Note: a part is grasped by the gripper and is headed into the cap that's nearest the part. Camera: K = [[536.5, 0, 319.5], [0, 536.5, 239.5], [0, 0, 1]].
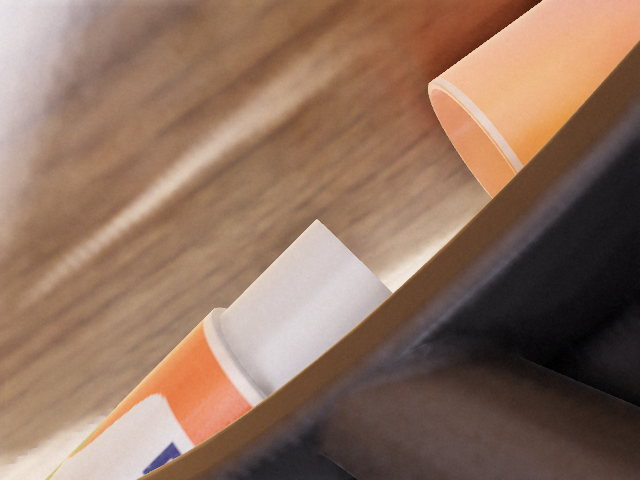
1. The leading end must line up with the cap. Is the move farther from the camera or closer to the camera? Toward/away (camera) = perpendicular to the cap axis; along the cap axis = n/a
Farther
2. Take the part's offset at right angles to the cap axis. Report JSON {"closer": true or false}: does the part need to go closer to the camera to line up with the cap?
{"closer": false}
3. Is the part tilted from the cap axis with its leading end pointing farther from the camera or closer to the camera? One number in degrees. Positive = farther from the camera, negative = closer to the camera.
6
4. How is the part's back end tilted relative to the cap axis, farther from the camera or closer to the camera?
Closer
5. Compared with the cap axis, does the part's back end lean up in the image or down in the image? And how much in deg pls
Down, 10°
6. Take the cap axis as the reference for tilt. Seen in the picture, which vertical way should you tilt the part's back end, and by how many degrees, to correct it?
Up, 10°
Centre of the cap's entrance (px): [483, 163]
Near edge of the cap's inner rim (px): [497, 149]
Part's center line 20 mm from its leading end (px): [275, 389]
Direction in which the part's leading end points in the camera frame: [0.70, -0.71, -0.02]
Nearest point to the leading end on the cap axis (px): [363, 247]
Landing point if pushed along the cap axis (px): [516, 190]
